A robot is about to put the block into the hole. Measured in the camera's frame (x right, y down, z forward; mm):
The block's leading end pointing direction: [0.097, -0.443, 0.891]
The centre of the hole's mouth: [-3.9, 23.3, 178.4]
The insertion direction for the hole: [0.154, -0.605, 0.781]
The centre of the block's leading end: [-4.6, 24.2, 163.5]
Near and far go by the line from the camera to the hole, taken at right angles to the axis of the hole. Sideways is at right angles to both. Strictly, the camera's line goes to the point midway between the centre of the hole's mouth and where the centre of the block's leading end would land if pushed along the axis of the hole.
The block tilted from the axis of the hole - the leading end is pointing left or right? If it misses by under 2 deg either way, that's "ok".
ok
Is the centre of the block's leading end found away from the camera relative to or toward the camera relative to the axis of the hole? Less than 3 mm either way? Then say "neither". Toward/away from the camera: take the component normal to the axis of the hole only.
toward
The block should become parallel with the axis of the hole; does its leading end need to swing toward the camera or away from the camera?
toward
